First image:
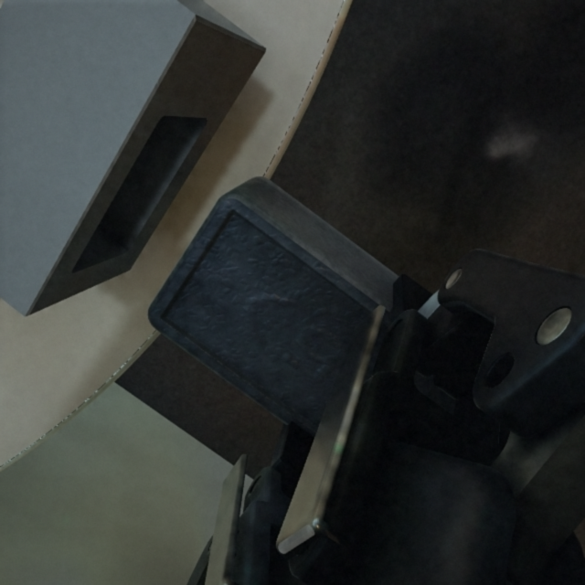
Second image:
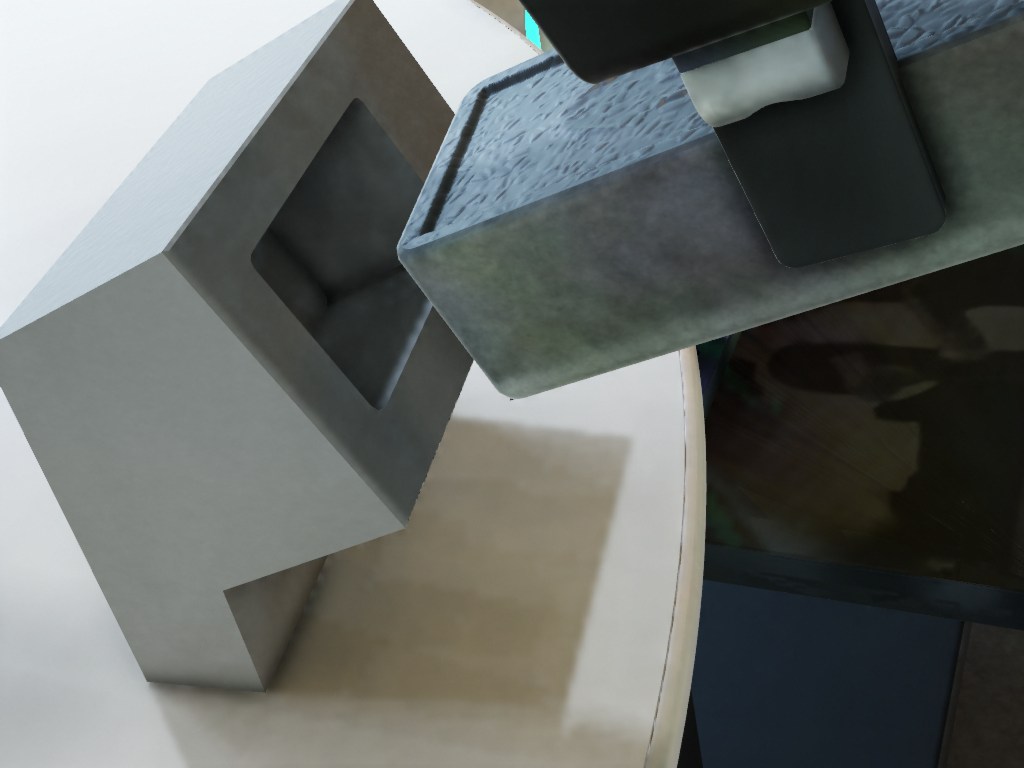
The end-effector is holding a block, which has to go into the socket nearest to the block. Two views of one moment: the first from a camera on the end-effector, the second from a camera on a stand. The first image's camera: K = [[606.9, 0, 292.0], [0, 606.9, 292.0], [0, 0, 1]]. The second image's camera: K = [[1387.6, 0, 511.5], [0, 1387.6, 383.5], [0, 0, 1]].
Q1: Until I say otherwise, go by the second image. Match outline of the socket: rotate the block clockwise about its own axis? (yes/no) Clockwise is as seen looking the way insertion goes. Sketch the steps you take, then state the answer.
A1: Across its leading end, its midline runs from (426, 167) to (527, 309)
Matched to the socket, that would run from (428, 164) to (526, 312)
So it's rolled about 3° anticlockwise
Final answer: yes

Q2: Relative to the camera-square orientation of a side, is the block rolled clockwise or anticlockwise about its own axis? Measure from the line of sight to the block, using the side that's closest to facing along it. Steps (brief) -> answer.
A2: Across its leading end, its midline runs from (426, 167) to (527, 309)
Square to the camera, that would run from (444, 151) to (512, 329)
So it's rolled about 28° anticlockwise
Final answer: anticlockwise

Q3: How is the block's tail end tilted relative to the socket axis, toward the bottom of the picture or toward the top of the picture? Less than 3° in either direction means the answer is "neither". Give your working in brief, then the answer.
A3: Leading end at (478, 240)
50 mm back along its center line: (760, 132)
If it were straight, that would be at (750, 114)
The difference has a component of 21.2 px toward the bottom of the picture
At about 6.93 px/mm, that's 21.2 / 6.93 = 3.1 mm
Its tail end leans asin(3.1 / 50) = 4° that way, so its leading end points toward the top of the picture
Final answer: down

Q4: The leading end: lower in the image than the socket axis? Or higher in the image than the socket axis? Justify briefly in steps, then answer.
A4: Leading end at (478, 240), socket at (368, 247)
Gap along the axis ≈ 20.8 mm
Pushed straight in, it lands at (382, 285)
Its miss has a component of 41.1 px toward the bottom of the picture
Scale that way ≈ 5.9 px/mm
Offset = 41.1 / 5.9 = 7.0 mm
Final answer: lower

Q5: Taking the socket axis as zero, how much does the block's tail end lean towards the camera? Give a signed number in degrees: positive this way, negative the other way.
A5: -1
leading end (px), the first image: (199, 242)
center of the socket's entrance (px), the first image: (142, 193)
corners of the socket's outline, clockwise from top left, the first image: (161, 115), (209, 118), (127, 252), (69, 274)
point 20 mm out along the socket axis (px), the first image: (195, 234)
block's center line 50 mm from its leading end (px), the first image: (330, 339)
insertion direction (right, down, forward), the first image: [-0.79, -0.61, 0.03]
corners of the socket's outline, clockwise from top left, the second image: (356, 93), (464, 237), (380, 417), (246, 259)
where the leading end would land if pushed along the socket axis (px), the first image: (146, 200)

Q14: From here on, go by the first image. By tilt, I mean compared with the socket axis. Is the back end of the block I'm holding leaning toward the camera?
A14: No.

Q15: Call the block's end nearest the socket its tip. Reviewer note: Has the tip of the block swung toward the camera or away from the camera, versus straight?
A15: The tip has swung 4° toward the camera.
